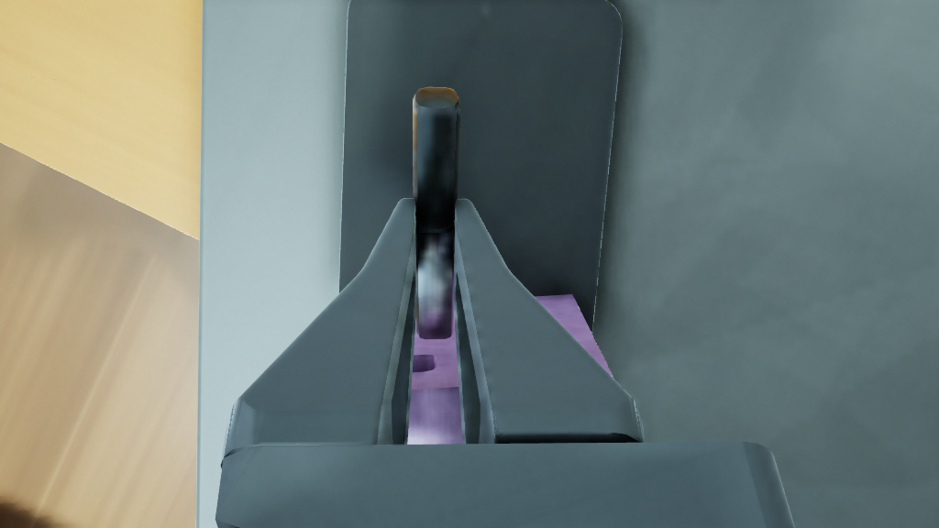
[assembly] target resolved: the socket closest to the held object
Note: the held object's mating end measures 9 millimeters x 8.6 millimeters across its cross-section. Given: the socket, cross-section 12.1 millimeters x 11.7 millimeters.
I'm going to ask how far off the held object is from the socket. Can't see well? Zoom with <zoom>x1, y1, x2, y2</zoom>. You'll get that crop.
<zoom>330, 160, 570, 400</zoom>
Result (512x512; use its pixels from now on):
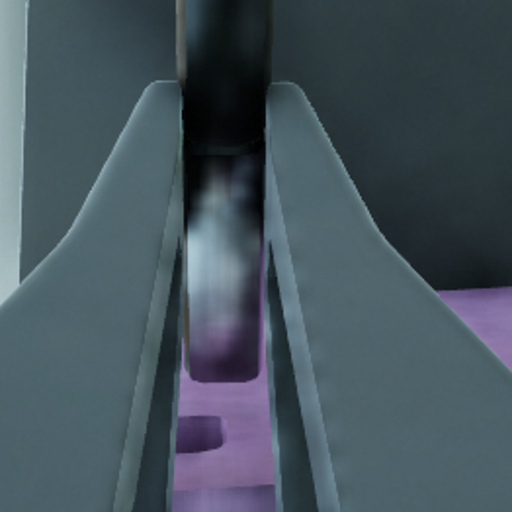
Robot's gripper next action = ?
Swing the held object's rear end 3.0° left and 27.5° farther from the camera, pivoting on its leading end. Shift the held object 6.1 mm left. Then push it straight in.
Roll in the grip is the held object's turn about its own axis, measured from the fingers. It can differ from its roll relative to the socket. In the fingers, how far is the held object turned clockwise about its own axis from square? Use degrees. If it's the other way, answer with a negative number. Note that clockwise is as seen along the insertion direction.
-1.4
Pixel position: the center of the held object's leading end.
(223, 357)
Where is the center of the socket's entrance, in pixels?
(173, 435)
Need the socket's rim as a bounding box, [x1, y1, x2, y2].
[118, 415, 227, 455]
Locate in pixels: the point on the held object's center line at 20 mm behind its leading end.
(224, 217)
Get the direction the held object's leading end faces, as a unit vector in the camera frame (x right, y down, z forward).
[-0.03, 0.76, 0.65]
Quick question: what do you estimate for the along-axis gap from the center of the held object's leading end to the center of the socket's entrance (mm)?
8.4
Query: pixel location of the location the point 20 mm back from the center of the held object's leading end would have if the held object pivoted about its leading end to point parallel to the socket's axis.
(209, 178)
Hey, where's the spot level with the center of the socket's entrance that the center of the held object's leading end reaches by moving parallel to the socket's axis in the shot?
(228, 430)
